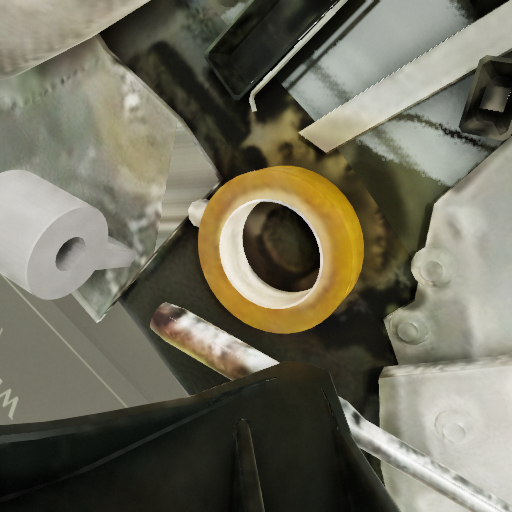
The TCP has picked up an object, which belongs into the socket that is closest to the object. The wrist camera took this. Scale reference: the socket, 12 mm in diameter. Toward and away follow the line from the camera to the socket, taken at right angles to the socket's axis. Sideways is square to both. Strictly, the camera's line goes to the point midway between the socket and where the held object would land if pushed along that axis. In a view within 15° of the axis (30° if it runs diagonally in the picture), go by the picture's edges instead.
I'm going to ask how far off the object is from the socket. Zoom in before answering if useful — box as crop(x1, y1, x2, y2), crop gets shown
crop(0, 180, 260, 440)
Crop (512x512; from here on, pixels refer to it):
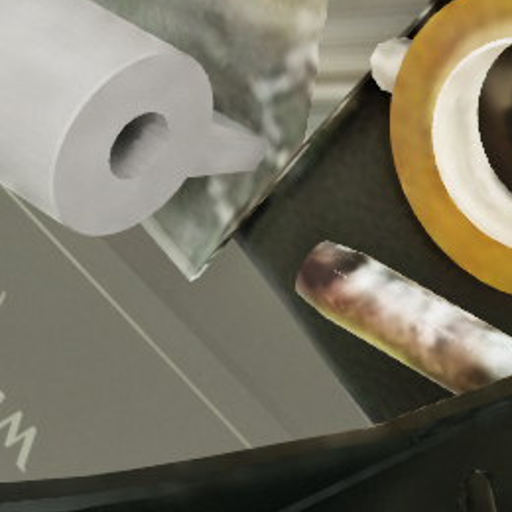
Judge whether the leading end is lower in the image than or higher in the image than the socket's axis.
Lower
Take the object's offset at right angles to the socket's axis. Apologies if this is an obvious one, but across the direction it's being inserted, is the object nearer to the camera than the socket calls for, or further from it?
further
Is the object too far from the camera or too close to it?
Too far from the camera, by 4.0 mm.
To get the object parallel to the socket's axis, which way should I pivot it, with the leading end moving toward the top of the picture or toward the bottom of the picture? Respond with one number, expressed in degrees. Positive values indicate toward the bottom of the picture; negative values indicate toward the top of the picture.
-1
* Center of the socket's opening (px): (139, 145)
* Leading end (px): (314, 267)
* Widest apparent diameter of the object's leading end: 64 px
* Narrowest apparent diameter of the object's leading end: 26 px
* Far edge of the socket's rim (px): (158, 157)
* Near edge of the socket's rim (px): (118, 133)
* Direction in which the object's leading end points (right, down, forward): [-0.85, -0.42, 0.31]
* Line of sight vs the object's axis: 66°
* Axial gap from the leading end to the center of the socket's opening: 34.9 mm
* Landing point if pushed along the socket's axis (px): (145, 164)
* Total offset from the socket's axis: 4.5 mm
